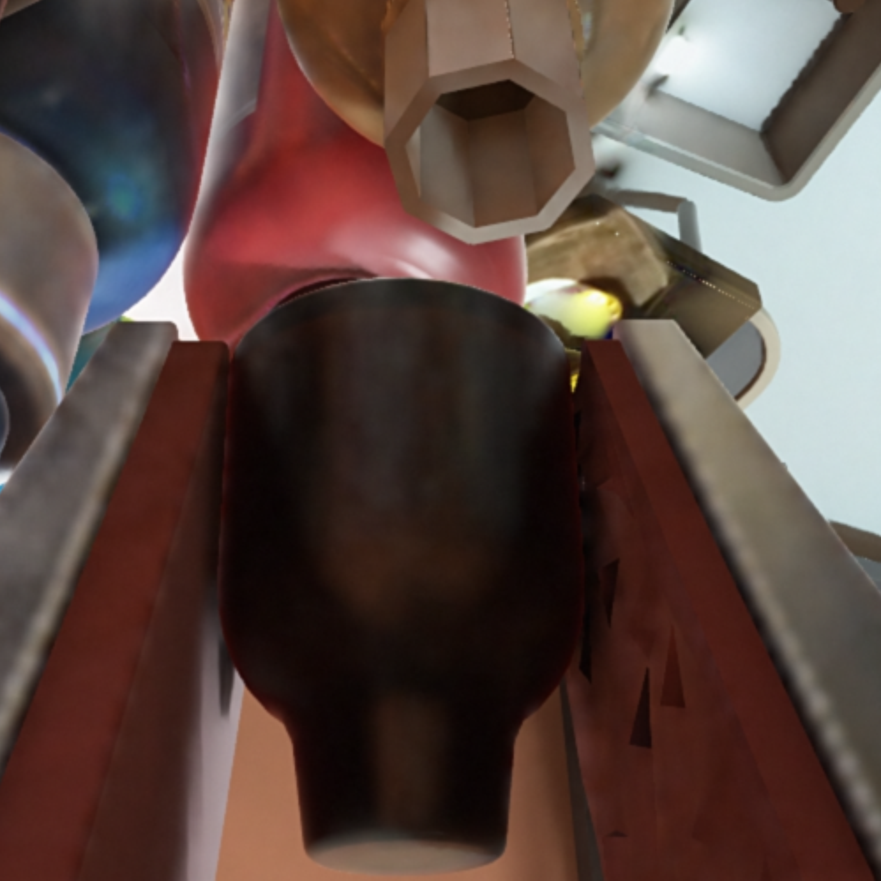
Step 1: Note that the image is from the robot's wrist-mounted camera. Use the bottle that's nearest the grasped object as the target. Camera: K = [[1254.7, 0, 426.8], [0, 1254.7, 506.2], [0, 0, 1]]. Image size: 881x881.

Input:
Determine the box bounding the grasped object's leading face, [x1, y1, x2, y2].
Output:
[229, 272, 569, 459]
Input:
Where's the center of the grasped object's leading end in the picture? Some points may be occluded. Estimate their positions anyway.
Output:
[400, 377]
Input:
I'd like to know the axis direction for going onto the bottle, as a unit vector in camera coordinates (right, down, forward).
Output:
[-0.01, -0.75, 0.66]
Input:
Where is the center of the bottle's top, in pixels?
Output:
[490, 157]
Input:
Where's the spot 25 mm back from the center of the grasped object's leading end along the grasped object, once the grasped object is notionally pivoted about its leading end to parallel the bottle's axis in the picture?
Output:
[400, 765]
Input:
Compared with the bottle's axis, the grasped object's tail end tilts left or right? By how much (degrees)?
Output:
left, 1 degree
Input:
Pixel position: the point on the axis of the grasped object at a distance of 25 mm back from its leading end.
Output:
[403, 814]
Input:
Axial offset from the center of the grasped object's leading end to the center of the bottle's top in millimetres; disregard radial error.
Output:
23 mm
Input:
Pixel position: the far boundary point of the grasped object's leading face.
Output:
[410, 459]
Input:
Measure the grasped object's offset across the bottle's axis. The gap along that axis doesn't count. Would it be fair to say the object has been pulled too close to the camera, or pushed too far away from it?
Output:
pulled
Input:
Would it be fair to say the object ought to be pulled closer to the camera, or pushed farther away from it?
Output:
pushed
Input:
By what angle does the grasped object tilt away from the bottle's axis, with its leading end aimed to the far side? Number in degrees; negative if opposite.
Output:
-14
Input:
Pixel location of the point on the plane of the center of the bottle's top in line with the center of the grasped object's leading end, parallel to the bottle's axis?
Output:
[400, 150]
